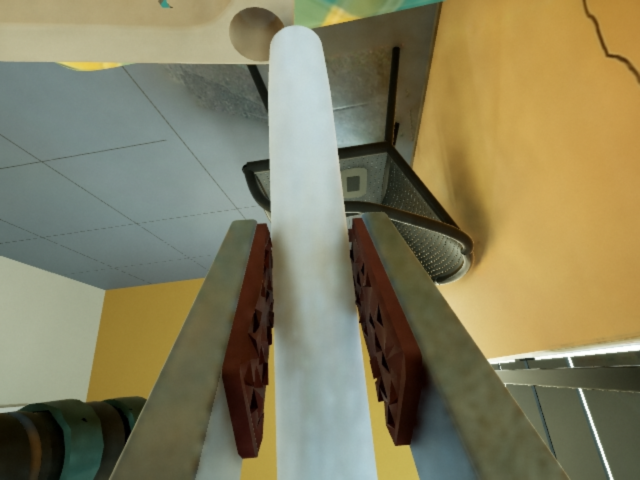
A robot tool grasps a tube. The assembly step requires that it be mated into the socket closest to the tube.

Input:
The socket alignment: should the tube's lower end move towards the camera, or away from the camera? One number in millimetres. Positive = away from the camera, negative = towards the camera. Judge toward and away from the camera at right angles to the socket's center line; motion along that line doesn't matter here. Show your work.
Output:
Leading end at (296, 49), socket at (258, 36)
Gap along the axis ≈ 3.7 mm
Pushed straight in, it lands at (295, 40)
Its miss has a component of 3.8 px away from the camera
Scale that way ≈ 3.26 px/mm
Offset = 3.8 / 3.26 = 1.2 mm
So: -1.2
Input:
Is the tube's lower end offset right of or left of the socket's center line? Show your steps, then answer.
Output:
Leading end at (296, 49), socket at (258, 36)
Gap along the axis ≈ 3.7 mm
Pushed straight in, it lands at (295, 40)
Its miss has a component of 37.2 px right
Scale that way ≈ 3.46 px/mm
Offset = 37.2 / 3.46 = 10.8 mm
So: Right
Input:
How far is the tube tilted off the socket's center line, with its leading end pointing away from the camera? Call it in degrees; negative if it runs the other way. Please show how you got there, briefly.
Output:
Leading end at (296, 49)
50 mm back along its center line: (307, 203)
If it were straight, that would be at (307, 198)
The difference has a component of 4.5 px away from the camera
At about 2.16 px/mm, that's 4.5 / 2.16 = 2.1 mm
Its rear end leans asin(2.1 / 50) = 2° that way, so its leading end points towards the camera
So: -2
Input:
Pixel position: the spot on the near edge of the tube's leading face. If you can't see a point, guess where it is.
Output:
(296, 24)
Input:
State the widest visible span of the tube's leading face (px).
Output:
53
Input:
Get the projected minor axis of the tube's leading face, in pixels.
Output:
47
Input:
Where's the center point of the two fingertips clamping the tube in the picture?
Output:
(311, 252)
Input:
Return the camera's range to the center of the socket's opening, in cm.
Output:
11.4 cm
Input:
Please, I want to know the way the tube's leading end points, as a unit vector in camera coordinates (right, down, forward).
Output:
[-0.08, -0.93, 0.35]
